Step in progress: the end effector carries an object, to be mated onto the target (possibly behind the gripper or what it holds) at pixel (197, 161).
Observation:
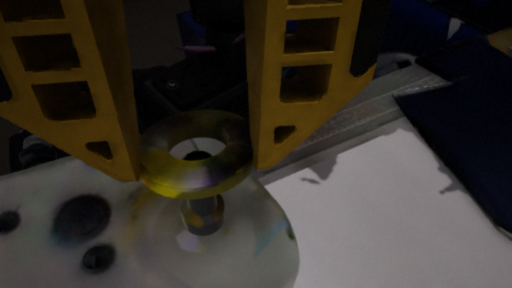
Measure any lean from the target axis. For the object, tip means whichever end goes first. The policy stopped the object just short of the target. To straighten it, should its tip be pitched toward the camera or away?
Its tip should be pitched away from the camera.

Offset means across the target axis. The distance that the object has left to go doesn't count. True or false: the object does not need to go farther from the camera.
False

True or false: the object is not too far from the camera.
True

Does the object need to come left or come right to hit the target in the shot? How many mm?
Left, 0.8 mm

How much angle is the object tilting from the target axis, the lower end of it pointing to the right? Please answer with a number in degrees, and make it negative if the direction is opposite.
0.0

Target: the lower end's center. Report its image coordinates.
(200, 156)

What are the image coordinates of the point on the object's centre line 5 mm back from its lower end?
(198, 142)

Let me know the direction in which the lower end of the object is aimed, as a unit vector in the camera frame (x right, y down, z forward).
[0.00, 0.80, 0.60]

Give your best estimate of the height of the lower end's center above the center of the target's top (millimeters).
8.7 mm

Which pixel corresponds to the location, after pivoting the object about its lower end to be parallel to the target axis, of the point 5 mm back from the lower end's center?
(199, 144)

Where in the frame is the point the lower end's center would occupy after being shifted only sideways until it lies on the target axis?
(195, 142)

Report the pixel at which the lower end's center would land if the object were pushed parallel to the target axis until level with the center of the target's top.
(201, 175)
